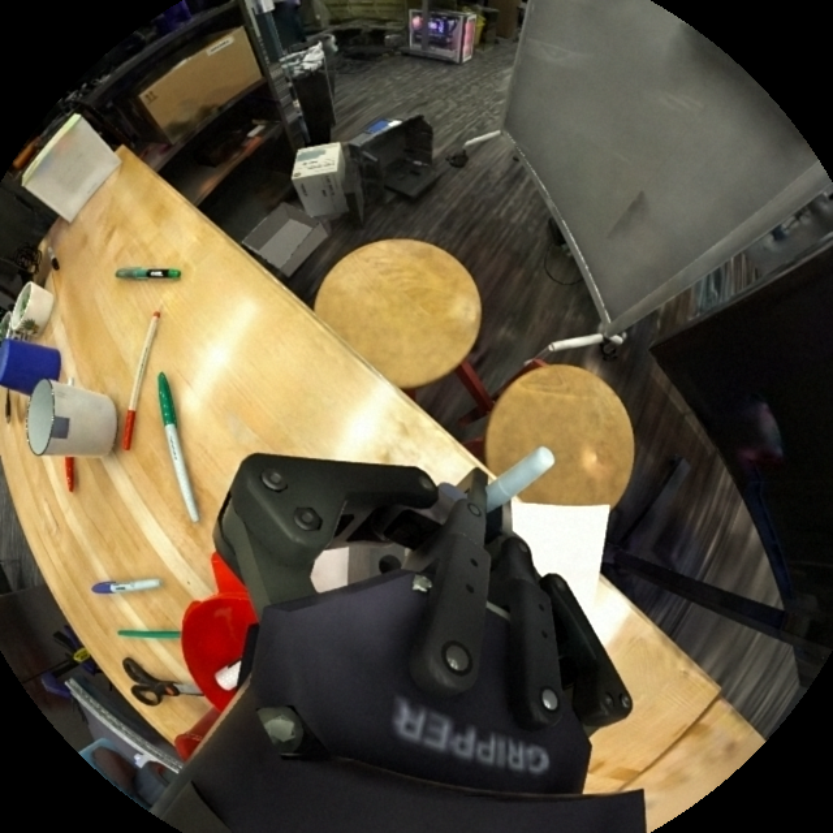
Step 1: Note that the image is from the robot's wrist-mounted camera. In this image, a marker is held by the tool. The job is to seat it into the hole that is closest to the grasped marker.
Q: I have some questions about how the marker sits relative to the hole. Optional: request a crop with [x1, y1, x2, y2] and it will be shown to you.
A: [320, 510, 460, 650]
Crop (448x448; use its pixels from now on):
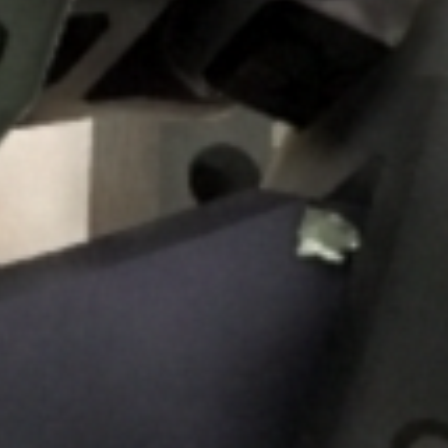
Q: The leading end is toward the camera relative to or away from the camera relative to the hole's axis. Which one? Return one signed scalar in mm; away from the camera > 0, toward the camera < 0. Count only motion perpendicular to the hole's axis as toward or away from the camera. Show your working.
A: Leading end at (275, 145), hole at (226, 182)
Gap along the axis ≈ 18.9 mm
Pushed straight in, it lands at (229, 169)
Its miss has a component of 9.2 px away from the camera
Scale that way ≈ 4.6 px/mm
Offset = 9.2 / 4.6 = 2.0 mm
Answer: 2.0
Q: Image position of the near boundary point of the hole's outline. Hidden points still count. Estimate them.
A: (193, 198)
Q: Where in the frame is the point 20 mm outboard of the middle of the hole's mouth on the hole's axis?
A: (274, 157)
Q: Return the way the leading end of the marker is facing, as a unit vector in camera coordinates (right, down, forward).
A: [-0.48, 0.61, 0.63]
